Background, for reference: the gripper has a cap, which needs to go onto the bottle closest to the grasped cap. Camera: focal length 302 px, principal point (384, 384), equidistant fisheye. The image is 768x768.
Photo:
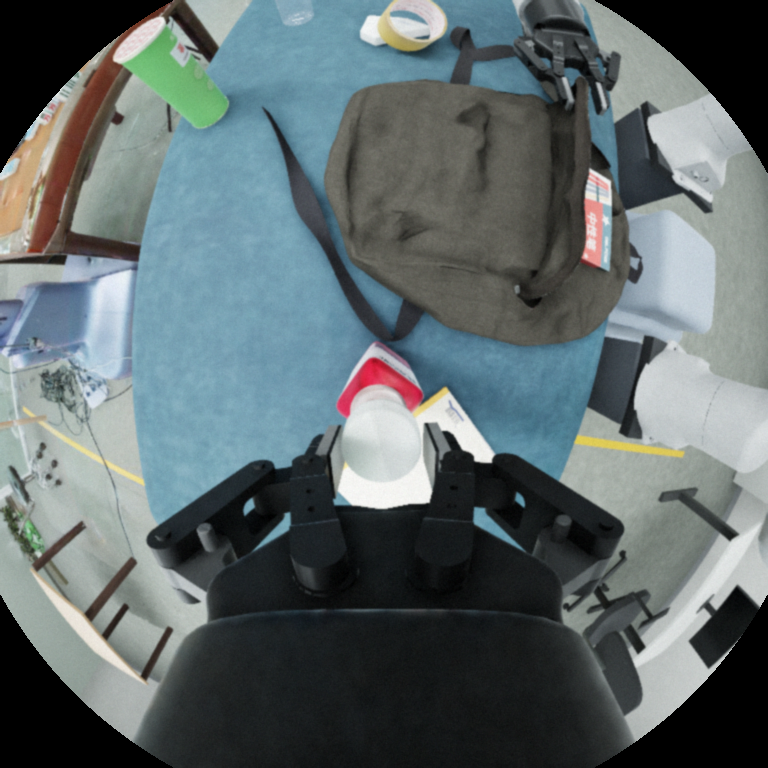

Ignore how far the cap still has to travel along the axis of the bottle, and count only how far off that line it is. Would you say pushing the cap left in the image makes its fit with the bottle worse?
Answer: No
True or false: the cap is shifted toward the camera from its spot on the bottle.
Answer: True
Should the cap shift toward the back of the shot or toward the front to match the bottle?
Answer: Toward the back
